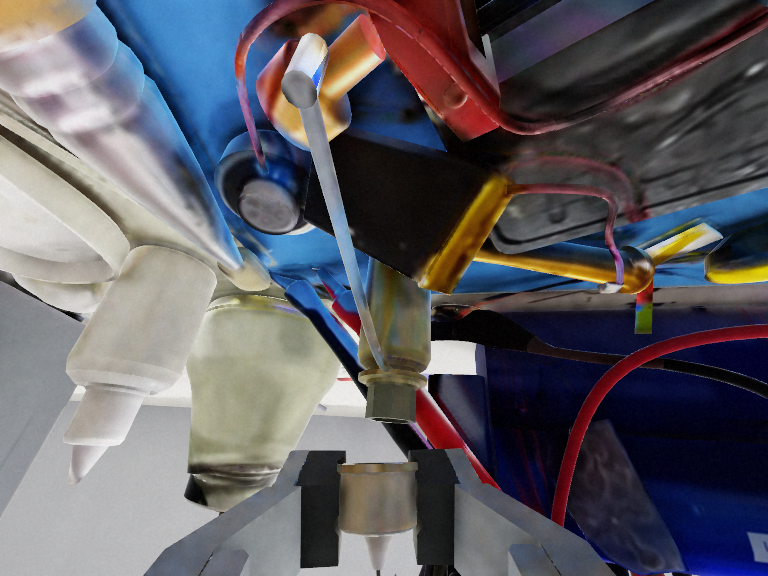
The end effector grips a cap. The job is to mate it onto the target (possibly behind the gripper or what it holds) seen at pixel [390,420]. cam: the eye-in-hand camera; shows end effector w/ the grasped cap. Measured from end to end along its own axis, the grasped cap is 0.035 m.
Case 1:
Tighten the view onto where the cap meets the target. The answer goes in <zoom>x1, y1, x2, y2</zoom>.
<zoom>260, 306, 530, 576</zoom>
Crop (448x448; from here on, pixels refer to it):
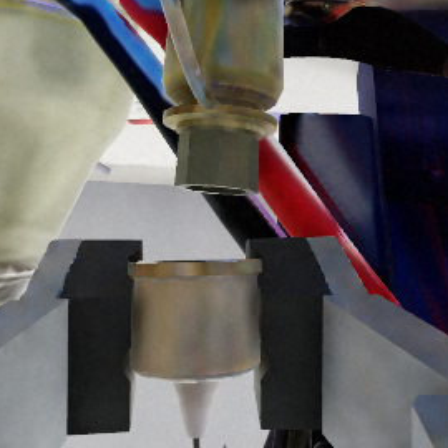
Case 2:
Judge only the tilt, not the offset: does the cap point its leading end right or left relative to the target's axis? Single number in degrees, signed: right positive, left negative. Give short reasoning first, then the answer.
Leading end at [194, 261]
20 mm back along its center line: [195, 443]
If it were straight, that would be at [181, 442]
The difference has a component of 14.4 px right
At about 7.83 px/mm, that's 14.4 / 7.83 = 1.8 mm
Its tail end leans asin(1.8 / 20) = 5° that way, so its leading end points left
Answer: -5
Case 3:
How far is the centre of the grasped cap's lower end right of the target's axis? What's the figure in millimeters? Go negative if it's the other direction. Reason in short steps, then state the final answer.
Leading end at [194, 261], target at [216, 190]
Gap along the axis ≈ 10.1 mm
Pushed straight on, it lands at [200, 186]
Its miss has a component of 15.9 px left
Scale that way ≈ 6.21 px/mm
Offset = 15.9 / 6.21 = 2.6 mm
Answer: -2.6
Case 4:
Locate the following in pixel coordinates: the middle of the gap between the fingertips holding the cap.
[194, 275]
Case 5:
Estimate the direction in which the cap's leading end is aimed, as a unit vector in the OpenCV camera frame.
[-0.02, -0.87, 0.50]
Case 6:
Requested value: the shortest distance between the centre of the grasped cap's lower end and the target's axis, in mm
4.2 mm
